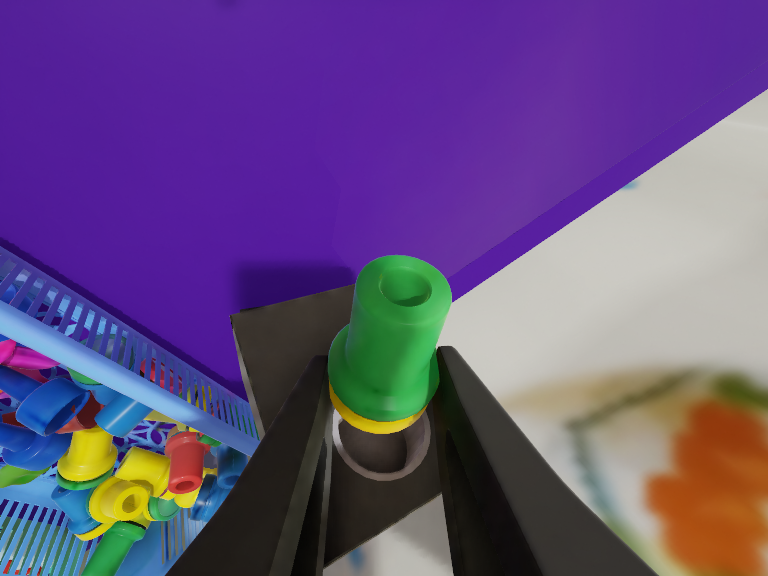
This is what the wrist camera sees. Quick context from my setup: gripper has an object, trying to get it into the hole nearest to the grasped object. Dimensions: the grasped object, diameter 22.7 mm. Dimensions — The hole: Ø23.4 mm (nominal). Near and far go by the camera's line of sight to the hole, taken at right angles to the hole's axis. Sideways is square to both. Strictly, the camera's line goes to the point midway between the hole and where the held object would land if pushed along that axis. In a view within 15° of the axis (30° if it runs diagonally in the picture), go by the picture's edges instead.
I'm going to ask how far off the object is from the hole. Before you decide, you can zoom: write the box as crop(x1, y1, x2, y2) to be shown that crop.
crop(180, 240, 490, 550)
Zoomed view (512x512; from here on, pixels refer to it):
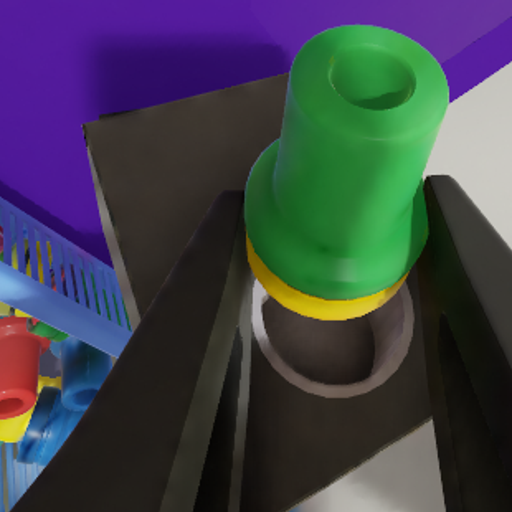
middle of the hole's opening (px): x=334, y=305
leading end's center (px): x=329, y=236
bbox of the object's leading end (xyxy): [244, 166, 411, 321]
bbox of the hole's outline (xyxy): [261, 237, 403, 385]
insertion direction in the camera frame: [-0.21, 0.65, 0.73]
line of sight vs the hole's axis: 23°
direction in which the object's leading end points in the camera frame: [-0.14, 0.68, 0.72]
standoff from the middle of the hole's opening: 21.8 mm
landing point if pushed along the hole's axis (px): x=302, y=296
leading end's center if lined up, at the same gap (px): x=367, y=246
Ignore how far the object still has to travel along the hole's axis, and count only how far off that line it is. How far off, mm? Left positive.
5.1 mm
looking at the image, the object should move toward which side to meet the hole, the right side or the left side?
the right side
